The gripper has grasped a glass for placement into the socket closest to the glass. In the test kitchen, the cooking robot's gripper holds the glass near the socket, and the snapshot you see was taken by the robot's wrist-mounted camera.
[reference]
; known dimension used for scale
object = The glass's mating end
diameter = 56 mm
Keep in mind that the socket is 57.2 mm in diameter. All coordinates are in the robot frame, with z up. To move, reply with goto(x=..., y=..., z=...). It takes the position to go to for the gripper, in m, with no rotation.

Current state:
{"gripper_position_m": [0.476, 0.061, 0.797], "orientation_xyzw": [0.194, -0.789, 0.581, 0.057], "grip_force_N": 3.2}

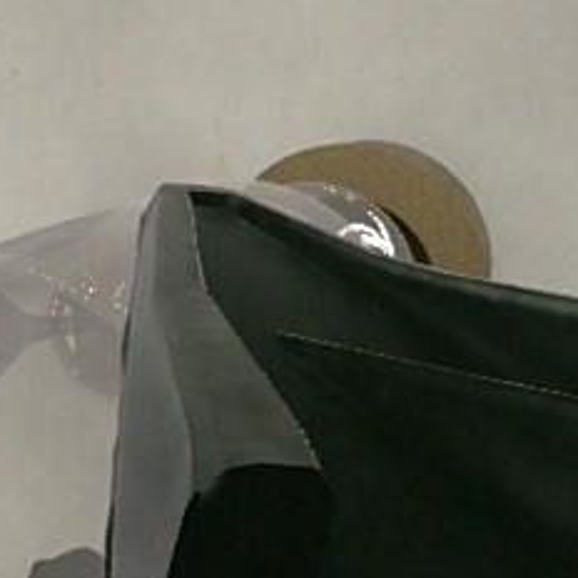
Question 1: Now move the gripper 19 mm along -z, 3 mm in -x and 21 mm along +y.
goto(x=0.473, y=0.082, z=0.778)
